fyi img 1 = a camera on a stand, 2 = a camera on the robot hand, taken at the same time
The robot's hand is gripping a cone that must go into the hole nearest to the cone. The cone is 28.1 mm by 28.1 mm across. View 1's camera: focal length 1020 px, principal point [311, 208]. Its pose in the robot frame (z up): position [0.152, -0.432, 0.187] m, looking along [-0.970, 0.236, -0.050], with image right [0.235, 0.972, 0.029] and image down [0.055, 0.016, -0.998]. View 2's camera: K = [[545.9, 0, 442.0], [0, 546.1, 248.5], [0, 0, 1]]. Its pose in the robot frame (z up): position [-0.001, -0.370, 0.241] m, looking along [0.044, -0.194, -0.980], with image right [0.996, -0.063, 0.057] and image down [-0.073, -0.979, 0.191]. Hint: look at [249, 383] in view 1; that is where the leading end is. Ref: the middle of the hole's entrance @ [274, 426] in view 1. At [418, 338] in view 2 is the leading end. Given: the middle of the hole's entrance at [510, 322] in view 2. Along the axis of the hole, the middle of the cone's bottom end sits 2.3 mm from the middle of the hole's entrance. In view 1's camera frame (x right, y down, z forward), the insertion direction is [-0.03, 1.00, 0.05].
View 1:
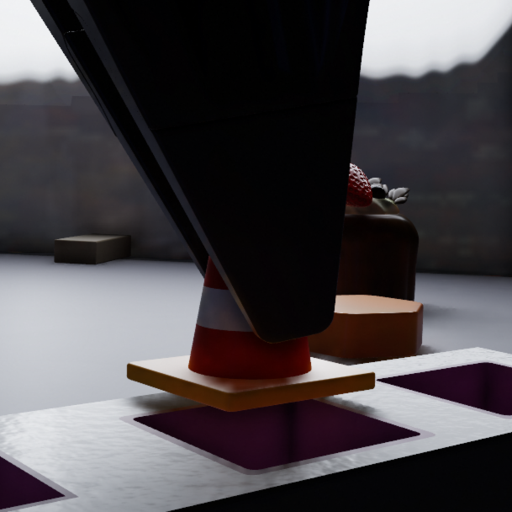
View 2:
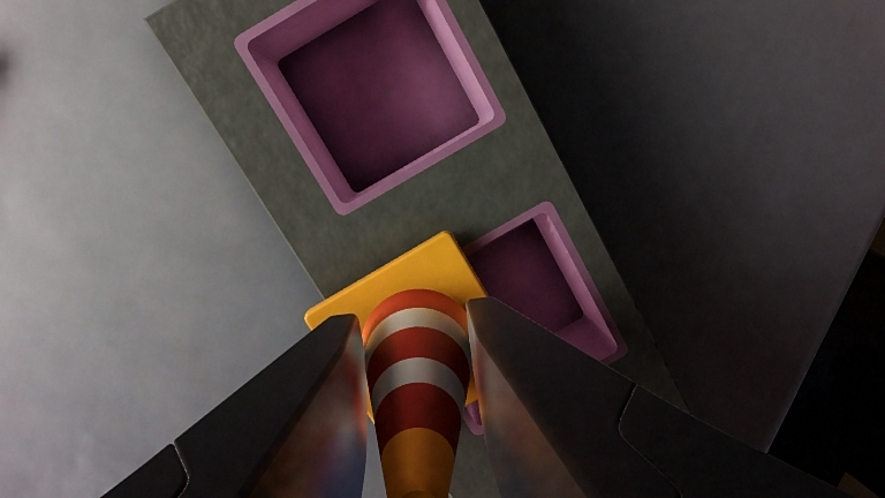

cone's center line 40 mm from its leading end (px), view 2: [417, 480]
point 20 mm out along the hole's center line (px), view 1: [278, 283]
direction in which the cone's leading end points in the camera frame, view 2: [-0.04, -0.19, 0.98]
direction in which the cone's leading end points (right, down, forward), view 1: [-0.02, 1.00, 0.03]

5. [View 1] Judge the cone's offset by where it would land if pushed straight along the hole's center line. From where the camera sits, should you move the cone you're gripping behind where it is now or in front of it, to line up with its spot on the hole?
In front
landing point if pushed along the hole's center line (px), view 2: [418, 333]
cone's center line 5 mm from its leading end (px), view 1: [250, 351]
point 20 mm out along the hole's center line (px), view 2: [536, 368]
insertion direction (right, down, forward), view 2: [-0.06, -0.19, 0.98]

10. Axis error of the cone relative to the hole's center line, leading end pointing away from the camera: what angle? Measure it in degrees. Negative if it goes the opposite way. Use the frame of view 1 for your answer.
-1
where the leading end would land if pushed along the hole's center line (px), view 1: [249, 398]
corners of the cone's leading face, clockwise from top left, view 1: [123, 378], [266, 360], [378, 389], [229, 413]
